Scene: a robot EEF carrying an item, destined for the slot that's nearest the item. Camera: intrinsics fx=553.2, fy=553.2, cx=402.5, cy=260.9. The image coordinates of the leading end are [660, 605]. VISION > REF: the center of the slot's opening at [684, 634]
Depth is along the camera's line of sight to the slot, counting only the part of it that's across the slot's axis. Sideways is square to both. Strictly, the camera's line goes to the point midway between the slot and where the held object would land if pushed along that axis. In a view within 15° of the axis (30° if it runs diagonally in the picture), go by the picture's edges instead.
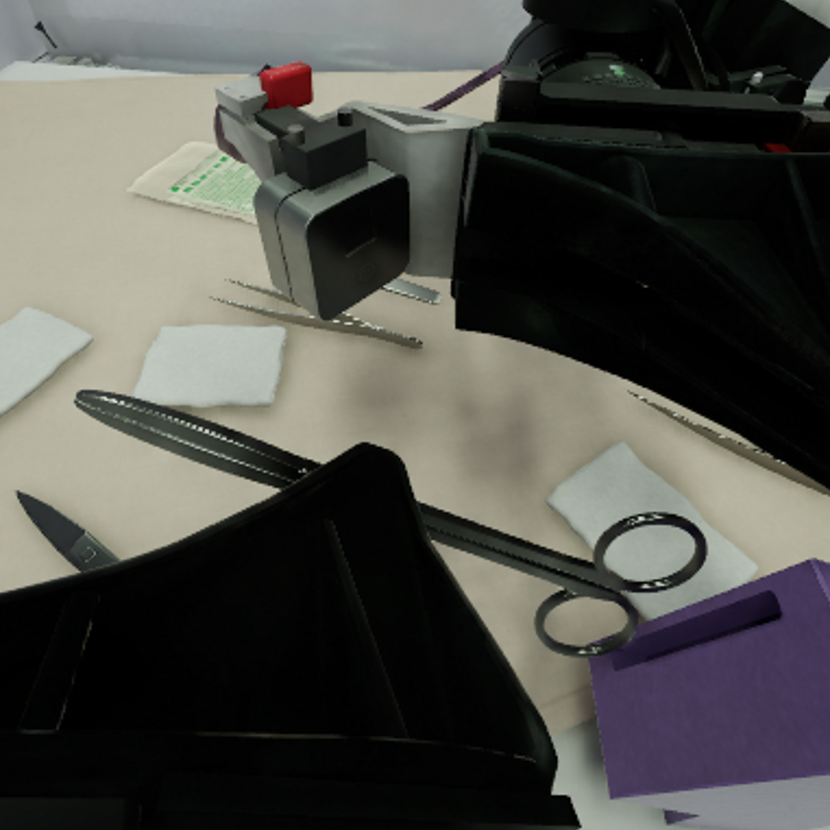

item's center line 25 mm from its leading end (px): [585, 578]
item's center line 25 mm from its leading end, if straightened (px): [586, 584]
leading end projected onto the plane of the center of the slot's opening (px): [685, 612]
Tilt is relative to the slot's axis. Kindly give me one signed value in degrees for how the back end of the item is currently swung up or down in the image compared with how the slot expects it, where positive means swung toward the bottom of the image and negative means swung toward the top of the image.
-3°
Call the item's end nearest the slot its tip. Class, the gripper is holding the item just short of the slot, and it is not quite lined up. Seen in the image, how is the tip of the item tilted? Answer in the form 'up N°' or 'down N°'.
down 3°
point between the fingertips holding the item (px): [330, 463]
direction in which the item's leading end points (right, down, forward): [0.89, 0.41, 0.19]
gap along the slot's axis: 9 mm
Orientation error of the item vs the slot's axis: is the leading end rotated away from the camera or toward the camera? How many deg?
toward, 1 degree
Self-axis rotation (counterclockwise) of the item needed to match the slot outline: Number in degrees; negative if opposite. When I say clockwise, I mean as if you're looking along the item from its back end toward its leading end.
-18
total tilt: 3 degrees
